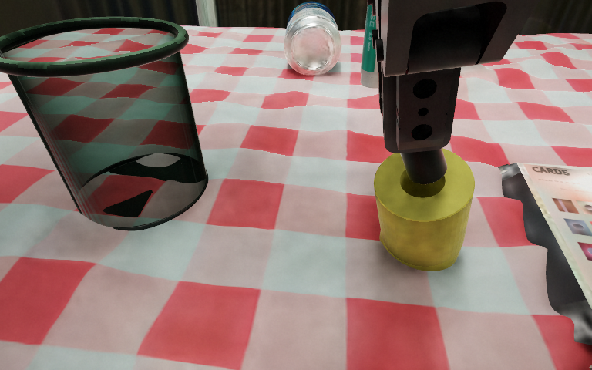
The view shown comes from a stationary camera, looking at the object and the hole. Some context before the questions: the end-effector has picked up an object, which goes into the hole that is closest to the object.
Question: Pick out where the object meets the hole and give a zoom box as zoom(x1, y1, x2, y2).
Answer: zoom(360, 130, 460, 230)
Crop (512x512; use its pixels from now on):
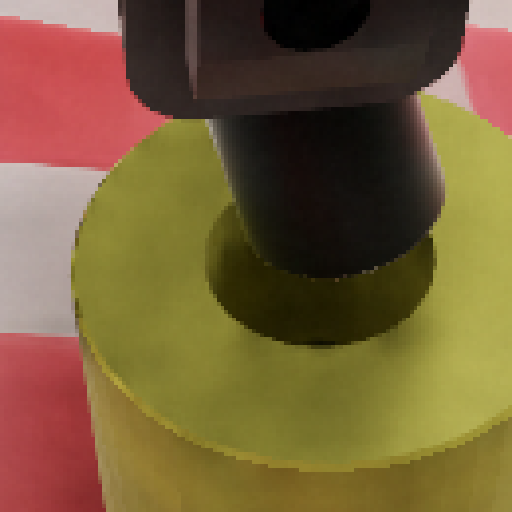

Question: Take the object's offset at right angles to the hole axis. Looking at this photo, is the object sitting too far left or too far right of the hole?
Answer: It's sitting too far right.

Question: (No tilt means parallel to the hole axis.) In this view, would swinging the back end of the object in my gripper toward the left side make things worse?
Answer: Yes

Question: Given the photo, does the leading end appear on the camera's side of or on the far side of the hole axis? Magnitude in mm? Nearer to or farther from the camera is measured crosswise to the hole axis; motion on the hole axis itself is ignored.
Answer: camera's side, 0.1 mm
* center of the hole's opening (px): (317, 256)
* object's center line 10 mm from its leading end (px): (315, 122)
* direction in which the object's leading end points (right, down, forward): [0.45, 0.64, 0.63]
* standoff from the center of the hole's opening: 7.1 mm
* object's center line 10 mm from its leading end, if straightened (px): (345, 126)
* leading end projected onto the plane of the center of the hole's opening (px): (341, 258)
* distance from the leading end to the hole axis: 2.0 mm
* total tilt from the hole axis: 13.4°
